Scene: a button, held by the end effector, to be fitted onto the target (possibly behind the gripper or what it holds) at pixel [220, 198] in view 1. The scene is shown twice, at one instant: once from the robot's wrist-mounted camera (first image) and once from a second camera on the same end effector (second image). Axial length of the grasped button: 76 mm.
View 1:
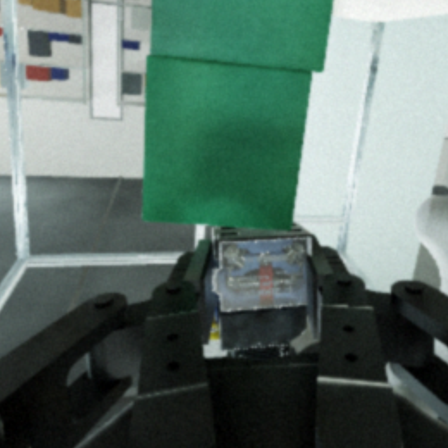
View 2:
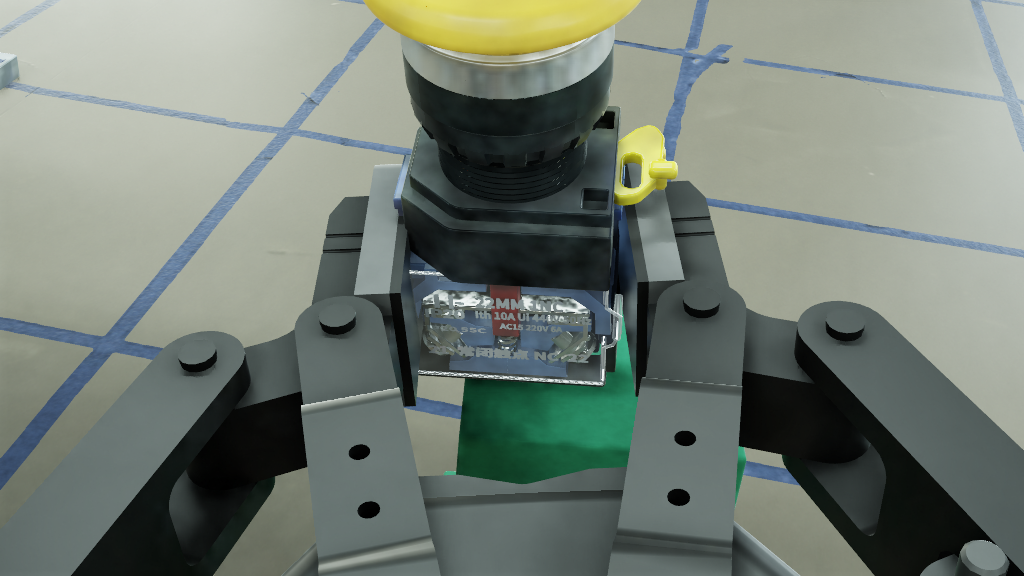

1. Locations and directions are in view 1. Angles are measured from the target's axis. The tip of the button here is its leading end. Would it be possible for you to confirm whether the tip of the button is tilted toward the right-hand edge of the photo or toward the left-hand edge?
It is tilted toward the left-hand edge.
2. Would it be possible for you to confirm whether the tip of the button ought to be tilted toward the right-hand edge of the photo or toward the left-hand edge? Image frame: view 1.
It ought to be tilted toward the right-hand edge.
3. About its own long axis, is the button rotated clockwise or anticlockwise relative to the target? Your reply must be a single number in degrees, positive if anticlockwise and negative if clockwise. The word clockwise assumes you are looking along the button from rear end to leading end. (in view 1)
-4
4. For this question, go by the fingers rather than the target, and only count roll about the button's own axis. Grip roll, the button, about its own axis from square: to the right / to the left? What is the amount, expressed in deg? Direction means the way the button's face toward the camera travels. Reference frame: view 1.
Right, 7°
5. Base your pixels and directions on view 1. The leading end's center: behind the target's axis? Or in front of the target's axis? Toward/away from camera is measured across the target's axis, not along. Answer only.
In front
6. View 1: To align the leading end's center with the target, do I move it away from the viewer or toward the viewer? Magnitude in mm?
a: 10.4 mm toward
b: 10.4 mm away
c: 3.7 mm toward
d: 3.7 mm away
d
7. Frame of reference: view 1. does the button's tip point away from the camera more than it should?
yes
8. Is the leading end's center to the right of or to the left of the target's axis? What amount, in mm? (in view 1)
Right, 15.8 mm
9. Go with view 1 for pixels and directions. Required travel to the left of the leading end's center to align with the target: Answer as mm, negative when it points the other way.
+15.8
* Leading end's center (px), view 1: [260, 229]
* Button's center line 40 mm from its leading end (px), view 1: [262, 335]
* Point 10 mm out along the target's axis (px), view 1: [218, 223]
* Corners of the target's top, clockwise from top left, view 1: [167, 174], [276, 182], [292, 232], [140, 222]
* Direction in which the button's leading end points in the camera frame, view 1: [-0.02, -1.00, -0.01]
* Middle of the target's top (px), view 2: [599, 358]
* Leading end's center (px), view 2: [516, 323]
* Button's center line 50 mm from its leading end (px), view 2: [505, 88]
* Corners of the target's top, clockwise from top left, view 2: [474, 274], [716, 295], [749, 460], [457, 436]
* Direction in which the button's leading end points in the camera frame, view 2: [0.03, 0.69, 0.73]
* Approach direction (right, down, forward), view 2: [-0.08, 0.84, 0.54]
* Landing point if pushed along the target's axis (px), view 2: [511, 366]
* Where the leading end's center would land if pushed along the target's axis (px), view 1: [262, 206]
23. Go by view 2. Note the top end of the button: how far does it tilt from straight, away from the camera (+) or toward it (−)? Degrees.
-15°
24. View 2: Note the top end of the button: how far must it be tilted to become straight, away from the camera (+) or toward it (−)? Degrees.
15°
